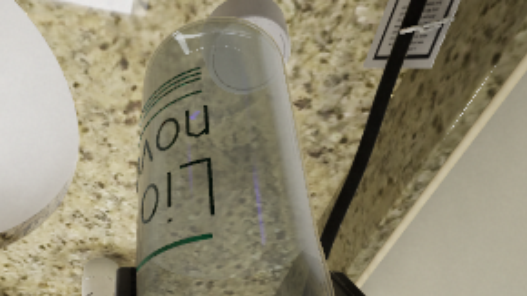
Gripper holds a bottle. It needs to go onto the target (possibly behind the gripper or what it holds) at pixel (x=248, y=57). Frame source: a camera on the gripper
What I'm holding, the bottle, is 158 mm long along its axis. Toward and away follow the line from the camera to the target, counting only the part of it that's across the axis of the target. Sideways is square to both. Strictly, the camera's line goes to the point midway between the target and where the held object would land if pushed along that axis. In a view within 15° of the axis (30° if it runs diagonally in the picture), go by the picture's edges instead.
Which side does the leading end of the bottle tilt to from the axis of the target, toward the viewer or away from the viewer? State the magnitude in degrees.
Toward, 15°
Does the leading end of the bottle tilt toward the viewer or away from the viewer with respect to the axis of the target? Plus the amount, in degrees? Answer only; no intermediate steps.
Toward, 15°
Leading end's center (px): (211, 74)
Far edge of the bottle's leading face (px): (226, 119)
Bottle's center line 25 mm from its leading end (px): (215, 119)
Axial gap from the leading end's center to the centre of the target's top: 7.4 mm
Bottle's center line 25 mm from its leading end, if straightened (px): (217, 104)
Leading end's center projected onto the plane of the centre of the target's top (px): (210, 66)
